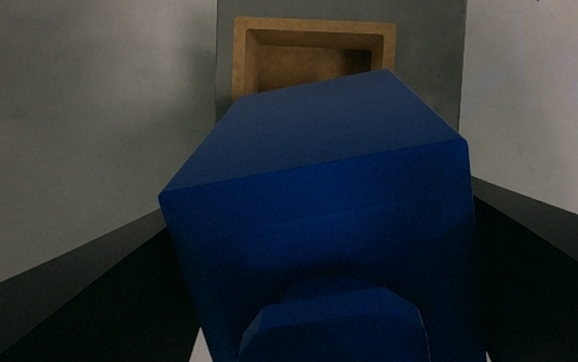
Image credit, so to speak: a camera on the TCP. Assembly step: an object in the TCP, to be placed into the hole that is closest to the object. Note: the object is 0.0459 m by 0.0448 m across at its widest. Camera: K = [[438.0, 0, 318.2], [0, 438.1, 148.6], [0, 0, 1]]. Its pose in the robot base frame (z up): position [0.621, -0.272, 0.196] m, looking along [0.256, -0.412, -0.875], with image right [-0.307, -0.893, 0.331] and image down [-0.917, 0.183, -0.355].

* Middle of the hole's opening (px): (312, 99)
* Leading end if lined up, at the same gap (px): (311, 97)
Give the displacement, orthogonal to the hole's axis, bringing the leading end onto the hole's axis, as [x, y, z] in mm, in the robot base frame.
[16.7, 1.5, 5.6]
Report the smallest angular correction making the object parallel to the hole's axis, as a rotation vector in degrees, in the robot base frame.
[4, 13, -5]
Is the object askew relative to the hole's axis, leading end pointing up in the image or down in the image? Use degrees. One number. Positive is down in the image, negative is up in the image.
-14
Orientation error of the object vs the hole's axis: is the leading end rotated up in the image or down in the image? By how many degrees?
Up, 14 degrees
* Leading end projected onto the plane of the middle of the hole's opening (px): (325, 149)
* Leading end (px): (326, 153)
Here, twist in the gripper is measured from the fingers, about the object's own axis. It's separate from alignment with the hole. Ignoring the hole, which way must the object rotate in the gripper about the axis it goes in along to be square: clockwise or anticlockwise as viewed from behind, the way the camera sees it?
clockwise
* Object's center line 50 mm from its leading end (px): (331, 233)
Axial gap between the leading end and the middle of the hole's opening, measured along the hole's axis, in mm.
Can't tell exactly when looking along the axis: probably 3 to 19 mm. A side view would settle it.
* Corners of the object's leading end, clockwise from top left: (236, 96), (389, 67), (408, 204), (270, 228)
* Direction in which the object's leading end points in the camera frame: [0.00, -0.32, 0.95]
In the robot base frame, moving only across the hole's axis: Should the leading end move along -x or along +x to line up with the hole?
+x
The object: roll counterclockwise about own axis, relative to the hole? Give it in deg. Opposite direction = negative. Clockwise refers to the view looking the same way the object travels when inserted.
13
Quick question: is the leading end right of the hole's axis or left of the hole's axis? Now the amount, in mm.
Right, 4.7 mm
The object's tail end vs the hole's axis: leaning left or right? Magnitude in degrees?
0 degrees
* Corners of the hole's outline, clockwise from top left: (245, 28), (384, 34), (377, 169), (241, 163)
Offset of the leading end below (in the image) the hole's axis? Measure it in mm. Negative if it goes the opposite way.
17.1
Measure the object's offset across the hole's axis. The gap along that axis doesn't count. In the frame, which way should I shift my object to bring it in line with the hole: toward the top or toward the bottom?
top
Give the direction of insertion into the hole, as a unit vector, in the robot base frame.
[0.32, -0.42, -0.85]
